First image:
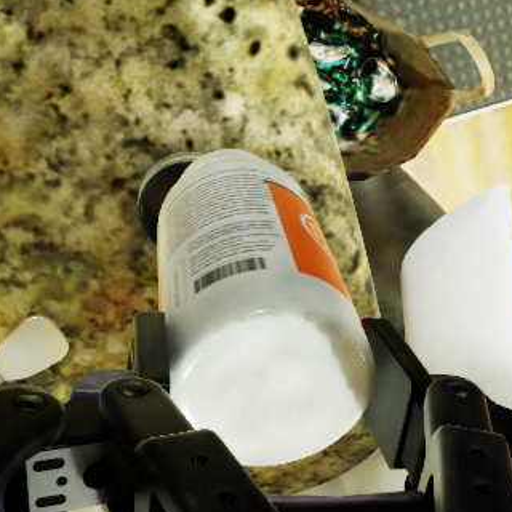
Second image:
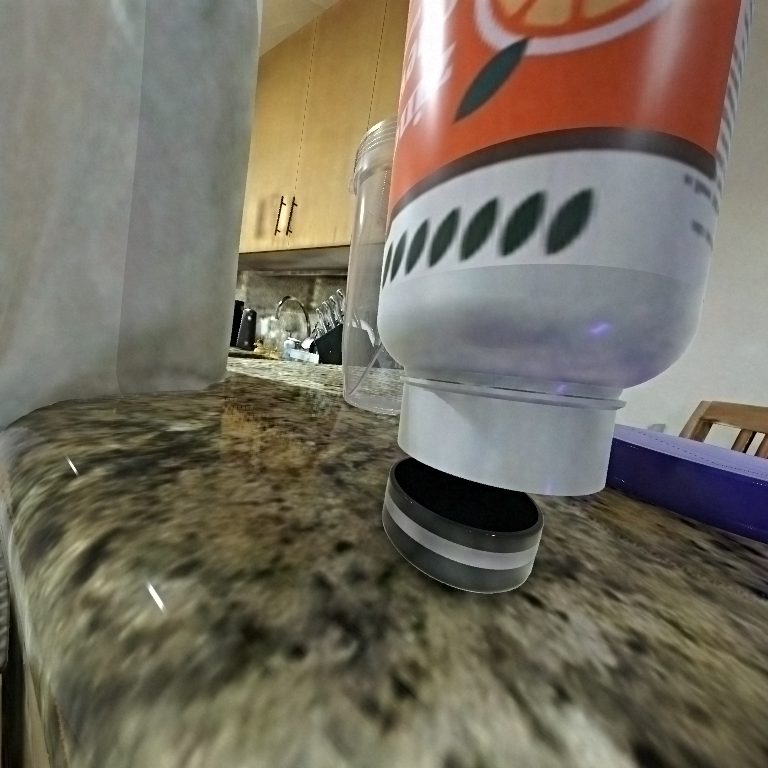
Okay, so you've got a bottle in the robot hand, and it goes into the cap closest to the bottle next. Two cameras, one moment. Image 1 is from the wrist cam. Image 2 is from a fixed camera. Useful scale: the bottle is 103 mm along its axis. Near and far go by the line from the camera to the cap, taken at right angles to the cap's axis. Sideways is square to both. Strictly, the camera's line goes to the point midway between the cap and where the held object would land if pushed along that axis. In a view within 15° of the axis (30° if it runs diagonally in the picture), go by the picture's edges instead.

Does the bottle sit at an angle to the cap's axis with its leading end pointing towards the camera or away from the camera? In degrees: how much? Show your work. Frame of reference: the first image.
Leading end at (227, 197)
50 mm back along its center line: (245, 272)
If it were straight, that would be at (243, 258)
The difference has a component of 14.1 px away from the camera
At about 3.09 px/mm, that's 14.1 / 3.09 = 4.6 mm
Its tail end leans asin(4.6 / 50) = 5° that way, so its leading end points towards the camera
=> Towards, 5°
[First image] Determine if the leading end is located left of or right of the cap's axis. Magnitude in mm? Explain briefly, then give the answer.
Leading end at (227, 197), cap at (190, 211)
Gap along the axis ≈ 15.8 mm
Pushed straight in, it lands at (224, 182)
Its miss has a component of 38.7 px right
Scale that way ≈ 2.65 px/mm
Offset = 38.7 / 2.65 = 14.6 mm
=> Right, 14.6 mm
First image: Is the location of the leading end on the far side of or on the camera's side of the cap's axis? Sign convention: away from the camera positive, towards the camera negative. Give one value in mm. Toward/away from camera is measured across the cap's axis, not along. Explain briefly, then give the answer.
The first image: leading end at (227, 197), cap at (190, 211)
The second image: leading end at (487, 451), cap at (461, 485)
Let g be the gap along the axis, d the offset away from the first image's camera, and s the offset to the right in the first image
s ≈ 14.6 mm
In the first image it looks -3.5 mm out along the axis: 0.37 g + 0.92 d - 0.07 s = -3.5
In the second image it looks 7.8 mm out along the axis: 0.92 g + 0.14 d - 0.37 s = 7.8
Solving: g = 15.7 mm, d = -9.0 mm
=> -9.0
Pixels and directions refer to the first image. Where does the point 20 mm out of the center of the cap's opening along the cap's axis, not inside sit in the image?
(192, 232)
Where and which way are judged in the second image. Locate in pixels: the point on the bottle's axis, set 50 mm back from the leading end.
(521, 196)
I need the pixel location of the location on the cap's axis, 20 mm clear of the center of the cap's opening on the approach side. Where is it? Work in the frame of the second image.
(477, 414)
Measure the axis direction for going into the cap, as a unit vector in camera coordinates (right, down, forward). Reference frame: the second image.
[-0.17, 0.98, 0.12]
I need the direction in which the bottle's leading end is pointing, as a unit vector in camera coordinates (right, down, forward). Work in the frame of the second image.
[-0.11, 0.99, 0.06]
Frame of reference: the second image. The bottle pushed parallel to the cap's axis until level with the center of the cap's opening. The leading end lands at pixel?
(471, 523)
